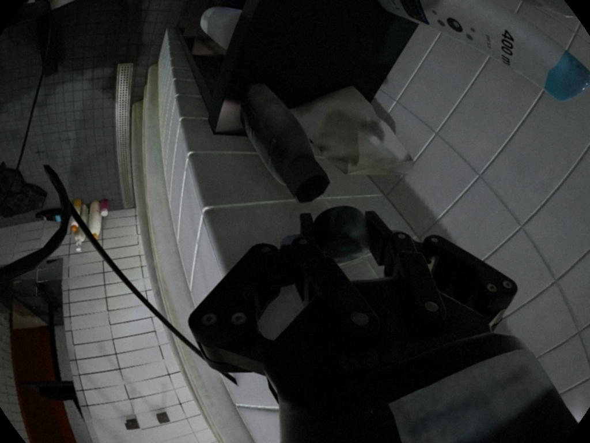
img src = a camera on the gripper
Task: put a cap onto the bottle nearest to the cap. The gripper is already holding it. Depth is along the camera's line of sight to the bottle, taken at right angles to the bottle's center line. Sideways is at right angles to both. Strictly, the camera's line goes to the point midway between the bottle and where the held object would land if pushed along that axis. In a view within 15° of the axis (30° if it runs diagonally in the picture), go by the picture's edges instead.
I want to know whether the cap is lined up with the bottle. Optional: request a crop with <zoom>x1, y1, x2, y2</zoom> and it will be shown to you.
<zoom>260, 110, 400, 250</zoom>
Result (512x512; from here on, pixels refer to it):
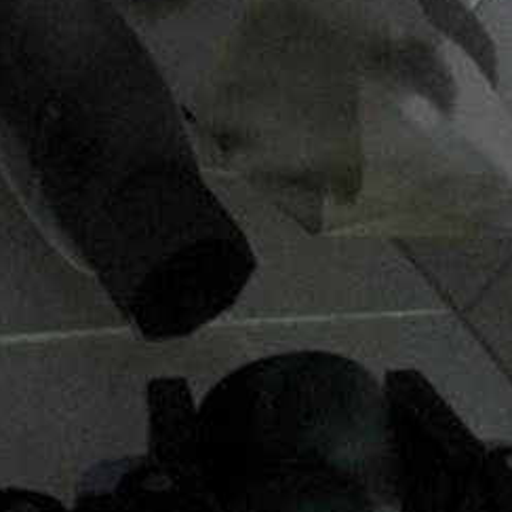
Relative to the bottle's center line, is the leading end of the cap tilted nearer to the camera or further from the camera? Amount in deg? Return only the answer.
further, 13.8 deg
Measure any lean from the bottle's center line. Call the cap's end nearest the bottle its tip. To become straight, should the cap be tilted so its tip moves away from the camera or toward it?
It should be tilted so its tip moves toward the camera.
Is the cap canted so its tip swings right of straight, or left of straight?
Right
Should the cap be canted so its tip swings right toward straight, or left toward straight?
Left
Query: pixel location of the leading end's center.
[288, 407]
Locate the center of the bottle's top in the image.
[192, 289]
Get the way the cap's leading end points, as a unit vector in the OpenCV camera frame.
[-0.05, -0.81, 0.58]
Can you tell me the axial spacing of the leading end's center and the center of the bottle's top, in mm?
33 mm
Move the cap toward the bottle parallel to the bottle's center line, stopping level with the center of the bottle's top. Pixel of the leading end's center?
[202, 284]
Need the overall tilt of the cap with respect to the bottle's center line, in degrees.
23.9 deg
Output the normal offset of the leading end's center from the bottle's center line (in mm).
2 mm
